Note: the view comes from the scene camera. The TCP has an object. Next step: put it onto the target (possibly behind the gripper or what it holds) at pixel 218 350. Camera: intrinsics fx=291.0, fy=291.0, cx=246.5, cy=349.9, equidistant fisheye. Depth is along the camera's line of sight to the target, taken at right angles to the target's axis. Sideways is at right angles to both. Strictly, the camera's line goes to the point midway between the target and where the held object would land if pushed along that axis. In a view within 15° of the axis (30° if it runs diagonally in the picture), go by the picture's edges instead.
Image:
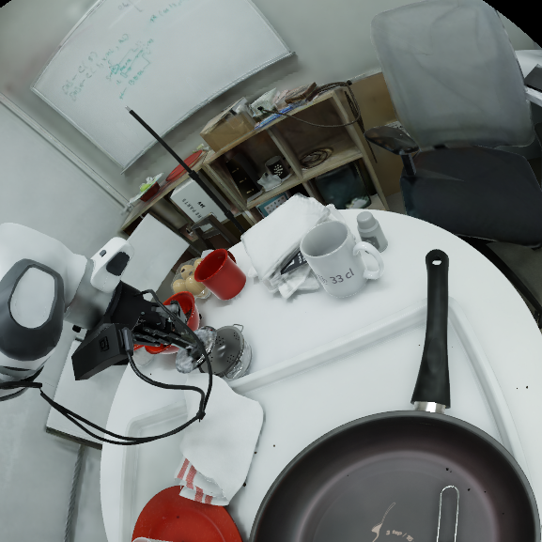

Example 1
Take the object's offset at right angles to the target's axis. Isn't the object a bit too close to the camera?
No

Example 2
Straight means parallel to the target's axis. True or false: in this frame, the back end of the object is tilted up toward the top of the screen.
True

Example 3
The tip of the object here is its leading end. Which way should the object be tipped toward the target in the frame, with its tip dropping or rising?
rising

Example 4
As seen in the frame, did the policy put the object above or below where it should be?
Below

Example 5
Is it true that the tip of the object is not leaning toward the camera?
No

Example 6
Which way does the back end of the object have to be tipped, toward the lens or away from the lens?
Toward the lens
